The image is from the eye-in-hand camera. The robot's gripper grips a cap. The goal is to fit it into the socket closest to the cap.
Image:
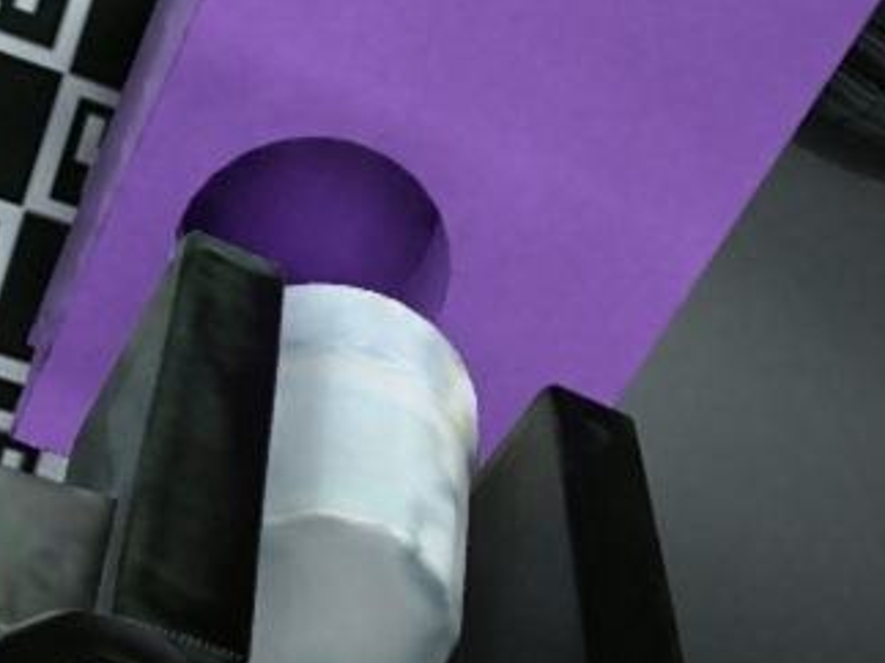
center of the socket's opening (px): [310, 269]
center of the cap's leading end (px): [315, 421]
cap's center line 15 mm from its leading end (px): [314, 543]
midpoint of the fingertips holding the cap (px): [353, 417]
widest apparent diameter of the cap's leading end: 322 px
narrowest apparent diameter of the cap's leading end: 270 px
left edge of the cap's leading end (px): [152, 422]
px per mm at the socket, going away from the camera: 9.3
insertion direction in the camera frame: [-0.01, -0.50, 0.87]
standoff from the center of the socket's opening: 32.6 mm
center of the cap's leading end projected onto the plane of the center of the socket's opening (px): [312, 237]
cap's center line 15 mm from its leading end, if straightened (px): [317, 539]

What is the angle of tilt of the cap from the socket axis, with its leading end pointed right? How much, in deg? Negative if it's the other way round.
+1

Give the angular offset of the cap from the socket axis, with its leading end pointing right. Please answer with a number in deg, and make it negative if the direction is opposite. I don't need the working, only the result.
+1
